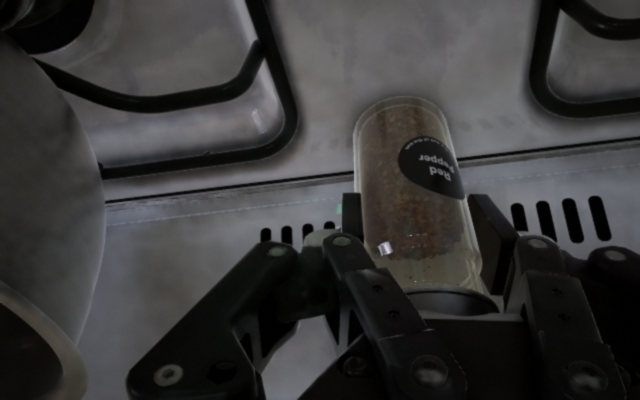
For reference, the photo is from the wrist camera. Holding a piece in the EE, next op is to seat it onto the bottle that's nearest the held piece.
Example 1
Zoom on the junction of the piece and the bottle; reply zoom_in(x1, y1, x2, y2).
zoom_in(290, 150, 540, 400)
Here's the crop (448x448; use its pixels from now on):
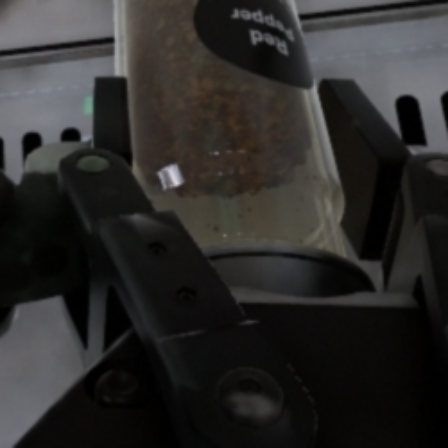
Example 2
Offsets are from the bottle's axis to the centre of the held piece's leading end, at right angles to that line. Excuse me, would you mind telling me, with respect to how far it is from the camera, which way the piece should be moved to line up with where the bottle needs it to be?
Nearer the camera
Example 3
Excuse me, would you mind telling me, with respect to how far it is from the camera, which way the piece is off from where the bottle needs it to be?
Too far from the camera
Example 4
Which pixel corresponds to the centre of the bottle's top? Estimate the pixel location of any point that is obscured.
(239, 290)
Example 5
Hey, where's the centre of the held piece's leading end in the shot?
(242, 303)
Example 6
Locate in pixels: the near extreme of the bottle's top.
(232, 235)
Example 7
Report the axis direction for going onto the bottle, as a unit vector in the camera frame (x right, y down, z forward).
[0.04, -0.75, 0.66]
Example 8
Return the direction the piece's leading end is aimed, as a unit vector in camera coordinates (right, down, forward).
[0.04, -0.75, 0.66]
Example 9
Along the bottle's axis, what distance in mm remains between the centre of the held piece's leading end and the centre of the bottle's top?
1.7 mm
